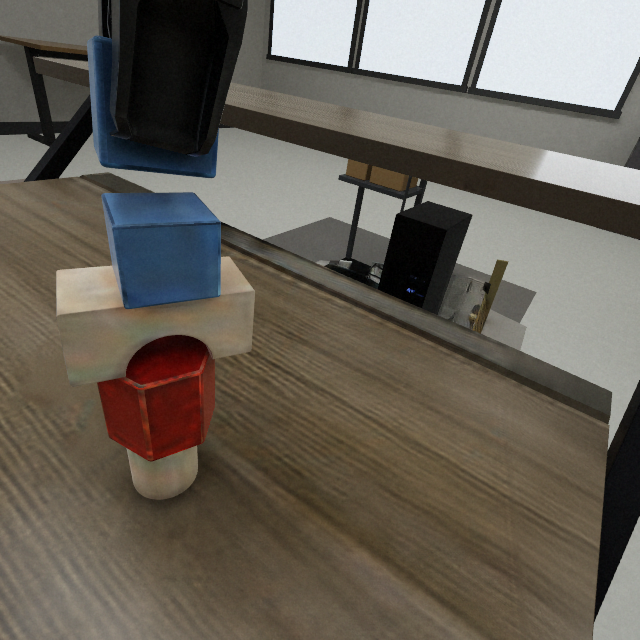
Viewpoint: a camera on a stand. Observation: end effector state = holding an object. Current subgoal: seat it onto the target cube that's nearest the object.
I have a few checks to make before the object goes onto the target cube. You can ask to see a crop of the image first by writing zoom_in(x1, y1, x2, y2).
zoom_in(60, 110, 270, 320)
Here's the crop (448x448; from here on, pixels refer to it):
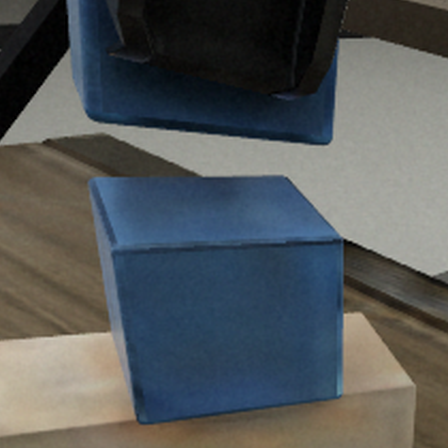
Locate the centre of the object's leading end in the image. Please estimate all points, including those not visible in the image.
(200, 115)
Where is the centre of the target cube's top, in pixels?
(212, 205)
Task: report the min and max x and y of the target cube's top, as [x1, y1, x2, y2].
[85, 173, 346, 248]
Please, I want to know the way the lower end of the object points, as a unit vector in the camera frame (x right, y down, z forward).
[-0.19, 0.87, 0.45]
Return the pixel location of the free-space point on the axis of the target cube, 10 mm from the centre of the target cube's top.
(206, 134)
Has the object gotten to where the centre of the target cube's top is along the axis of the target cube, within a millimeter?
no
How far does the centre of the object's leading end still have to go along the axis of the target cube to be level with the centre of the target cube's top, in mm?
11.2 mm
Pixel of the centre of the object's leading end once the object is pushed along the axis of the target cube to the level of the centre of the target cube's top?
(206, 193)
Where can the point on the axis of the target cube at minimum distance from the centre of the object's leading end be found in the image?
(206, 126)
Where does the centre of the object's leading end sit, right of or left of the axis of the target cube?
left
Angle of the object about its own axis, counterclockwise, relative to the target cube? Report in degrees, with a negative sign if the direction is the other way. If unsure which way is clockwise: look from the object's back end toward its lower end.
-2
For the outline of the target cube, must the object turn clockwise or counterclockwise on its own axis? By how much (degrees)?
counterclockwise, 2°
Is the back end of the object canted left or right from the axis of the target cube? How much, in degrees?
right, 5°
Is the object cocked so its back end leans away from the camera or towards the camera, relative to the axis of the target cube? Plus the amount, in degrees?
away, 4°
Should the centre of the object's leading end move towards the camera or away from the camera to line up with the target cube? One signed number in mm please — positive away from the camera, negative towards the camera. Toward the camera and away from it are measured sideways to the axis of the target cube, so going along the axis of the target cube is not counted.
-5.7
